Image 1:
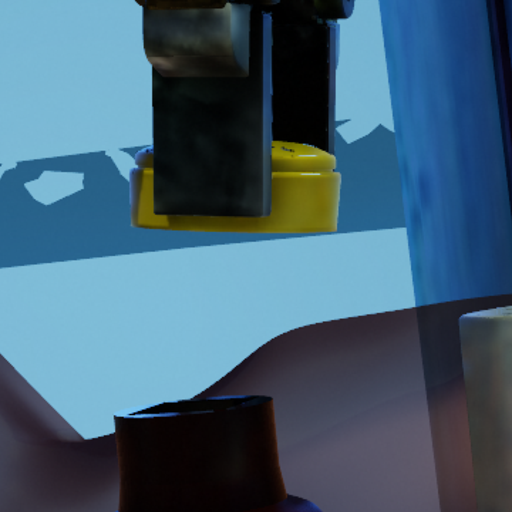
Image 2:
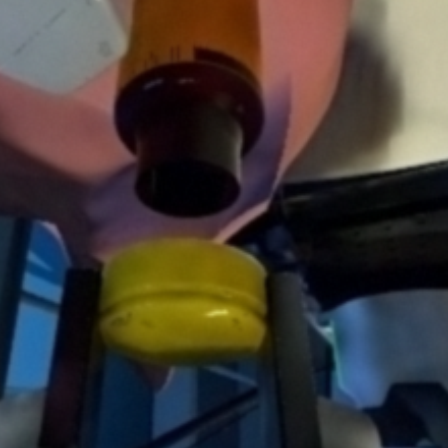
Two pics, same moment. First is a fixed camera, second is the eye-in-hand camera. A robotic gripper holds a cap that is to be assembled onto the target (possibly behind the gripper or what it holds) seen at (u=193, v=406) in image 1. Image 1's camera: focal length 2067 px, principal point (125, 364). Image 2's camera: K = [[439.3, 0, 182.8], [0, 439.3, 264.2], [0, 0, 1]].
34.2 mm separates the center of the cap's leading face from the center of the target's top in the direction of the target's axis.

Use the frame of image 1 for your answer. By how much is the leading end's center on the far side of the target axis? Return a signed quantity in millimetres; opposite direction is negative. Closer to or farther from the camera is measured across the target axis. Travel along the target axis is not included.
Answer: -3.5
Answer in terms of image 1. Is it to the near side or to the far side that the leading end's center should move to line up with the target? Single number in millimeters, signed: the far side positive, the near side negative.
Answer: +3.5
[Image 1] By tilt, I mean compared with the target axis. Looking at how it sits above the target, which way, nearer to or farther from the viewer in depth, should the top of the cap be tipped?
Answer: Away from the viewer
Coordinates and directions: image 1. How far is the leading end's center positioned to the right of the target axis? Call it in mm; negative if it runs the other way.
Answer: +11.3
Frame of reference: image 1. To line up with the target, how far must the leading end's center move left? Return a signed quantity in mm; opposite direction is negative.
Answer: +11.3
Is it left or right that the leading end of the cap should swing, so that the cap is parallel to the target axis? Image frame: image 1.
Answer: right
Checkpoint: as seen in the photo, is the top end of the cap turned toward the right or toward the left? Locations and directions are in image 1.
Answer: right
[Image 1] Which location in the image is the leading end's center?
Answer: (233, 227)
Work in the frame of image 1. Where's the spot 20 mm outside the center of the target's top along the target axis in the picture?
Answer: (183, 305)
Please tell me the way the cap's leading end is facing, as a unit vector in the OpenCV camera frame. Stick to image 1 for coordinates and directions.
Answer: [-0.02, 0.99, 0.11]
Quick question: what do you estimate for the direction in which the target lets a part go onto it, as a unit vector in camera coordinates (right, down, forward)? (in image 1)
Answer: [0.10, 0.99, 0.07]
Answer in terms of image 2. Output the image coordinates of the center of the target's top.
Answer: (187, 191)
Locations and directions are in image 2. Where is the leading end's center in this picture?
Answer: (184, 284)
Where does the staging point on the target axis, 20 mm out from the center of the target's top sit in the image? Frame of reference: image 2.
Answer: (185, 252)
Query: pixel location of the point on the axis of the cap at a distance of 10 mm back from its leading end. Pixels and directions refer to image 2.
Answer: (183, 322)
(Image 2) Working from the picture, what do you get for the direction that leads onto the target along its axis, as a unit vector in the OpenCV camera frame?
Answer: [0.02, -0.92, 0.40]
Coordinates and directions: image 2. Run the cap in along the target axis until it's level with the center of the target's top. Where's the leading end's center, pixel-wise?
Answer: (187, 168)
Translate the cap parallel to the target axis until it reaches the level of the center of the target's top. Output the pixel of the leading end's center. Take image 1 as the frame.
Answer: (250, 402)
